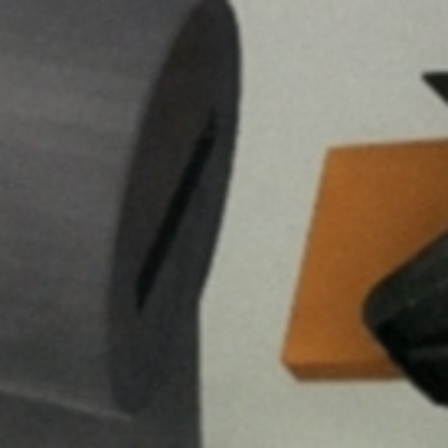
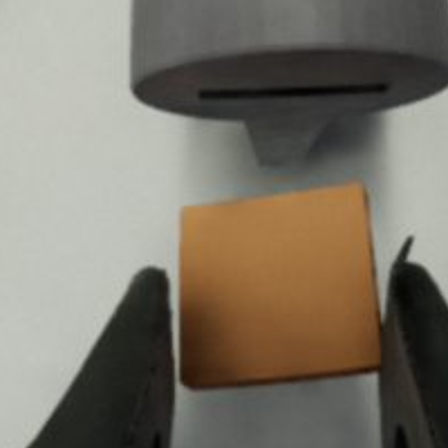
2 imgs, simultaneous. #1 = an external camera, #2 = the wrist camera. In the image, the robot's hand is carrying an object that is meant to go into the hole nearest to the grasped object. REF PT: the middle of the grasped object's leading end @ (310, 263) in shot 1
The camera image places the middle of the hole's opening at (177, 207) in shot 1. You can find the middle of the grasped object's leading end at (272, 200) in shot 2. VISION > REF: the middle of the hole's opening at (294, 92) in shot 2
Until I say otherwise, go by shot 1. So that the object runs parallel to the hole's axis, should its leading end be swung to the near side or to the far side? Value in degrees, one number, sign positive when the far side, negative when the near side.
-15.5

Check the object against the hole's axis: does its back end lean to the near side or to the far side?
near side

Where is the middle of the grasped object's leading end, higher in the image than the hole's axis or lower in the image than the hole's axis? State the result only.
lower

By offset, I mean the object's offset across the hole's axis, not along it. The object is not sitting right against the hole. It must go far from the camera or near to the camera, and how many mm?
Far from the camera, by 2 mm.

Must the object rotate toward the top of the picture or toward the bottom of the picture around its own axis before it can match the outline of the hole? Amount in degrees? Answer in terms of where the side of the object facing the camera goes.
up, 14.3 degrees

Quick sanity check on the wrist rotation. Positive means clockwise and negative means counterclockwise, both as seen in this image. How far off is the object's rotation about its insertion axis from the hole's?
-14.3°

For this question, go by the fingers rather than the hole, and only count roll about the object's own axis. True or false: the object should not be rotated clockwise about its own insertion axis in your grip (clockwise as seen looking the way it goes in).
False

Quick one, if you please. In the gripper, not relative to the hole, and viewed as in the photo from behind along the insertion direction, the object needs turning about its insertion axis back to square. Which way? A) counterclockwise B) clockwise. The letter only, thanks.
B

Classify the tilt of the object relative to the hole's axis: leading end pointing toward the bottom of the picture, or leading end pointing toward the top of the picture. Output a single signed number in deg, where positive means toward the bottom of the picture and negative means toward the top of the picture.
13.0

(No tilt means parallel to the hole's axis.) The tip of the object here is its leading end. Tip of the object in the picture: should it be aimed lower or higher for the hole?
higher
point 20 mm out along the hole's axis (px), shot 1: (366, 244)
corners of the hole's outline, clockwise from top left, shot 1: (216, 100), (217, 137), (137, 319), (135, 282)
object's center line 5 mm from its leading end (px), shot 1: (356, 261)
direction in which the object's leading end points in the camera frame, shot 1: [-0.78, 0.02, 0.63]
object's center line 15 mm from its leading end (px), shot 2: (278, 302)
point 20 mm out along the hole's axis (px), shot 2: (301, 233)
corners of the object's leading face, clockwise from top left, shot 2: (178, 206), (362, 179), (367, 192), (188, 218)
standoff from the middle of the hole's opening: 15 mm
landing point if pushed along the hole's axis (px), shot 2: (268, 93)
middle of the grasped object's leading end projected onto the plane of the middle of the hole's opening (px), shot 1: (166, 233)
